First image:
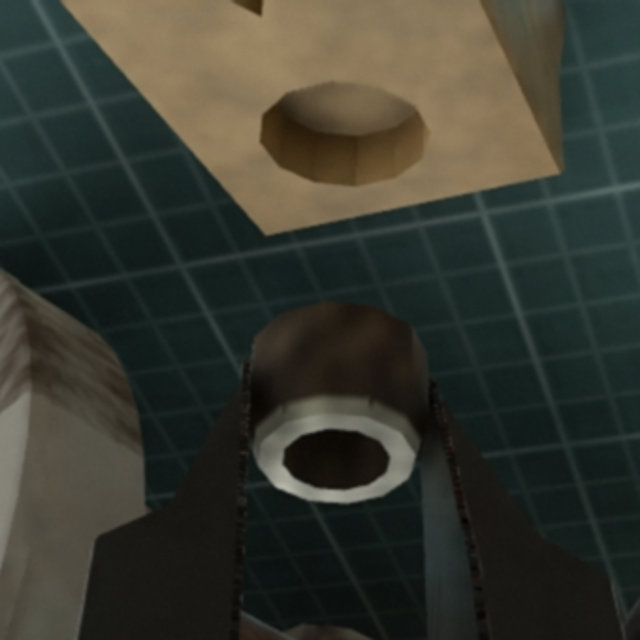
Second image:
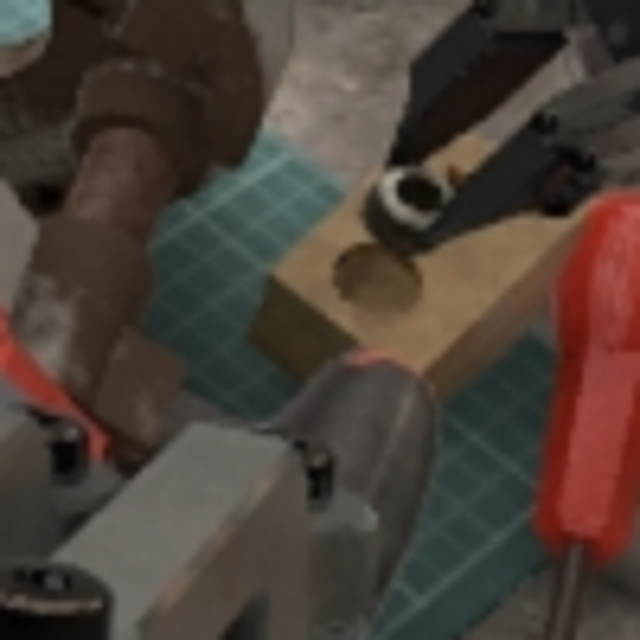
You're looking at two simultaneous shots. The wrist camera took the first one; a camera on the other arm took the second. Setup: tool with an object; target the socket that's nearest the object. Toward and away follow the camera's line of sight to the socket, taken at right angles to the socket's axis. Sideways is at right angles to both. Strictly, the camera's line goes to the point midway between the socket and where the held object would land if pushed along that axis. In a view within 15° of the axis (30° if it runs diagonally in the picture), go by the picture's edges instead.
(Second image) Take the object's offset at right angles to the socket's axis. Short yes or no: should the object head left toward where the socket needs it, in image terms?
Yes

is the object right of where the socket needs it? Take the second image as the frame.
yes

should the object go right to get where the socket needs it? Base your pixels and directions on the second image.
no

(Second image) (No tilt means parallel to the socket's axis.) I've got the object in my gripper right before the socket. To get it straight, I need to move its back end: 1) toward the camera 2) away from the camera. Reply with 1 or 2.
1

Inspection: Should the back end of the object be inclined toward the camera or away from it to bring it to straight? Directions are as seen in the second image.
The back end should be inclined 7° toward the camera.

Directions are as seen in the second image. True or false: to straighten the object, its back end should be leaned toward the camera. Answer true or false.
true

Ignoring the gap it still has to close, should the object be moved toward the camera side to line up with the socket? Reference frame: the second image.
Yes

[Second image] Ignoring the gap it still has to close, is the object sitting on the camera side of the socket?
No

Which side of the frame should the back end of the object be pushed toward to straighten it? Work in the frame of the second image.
Left
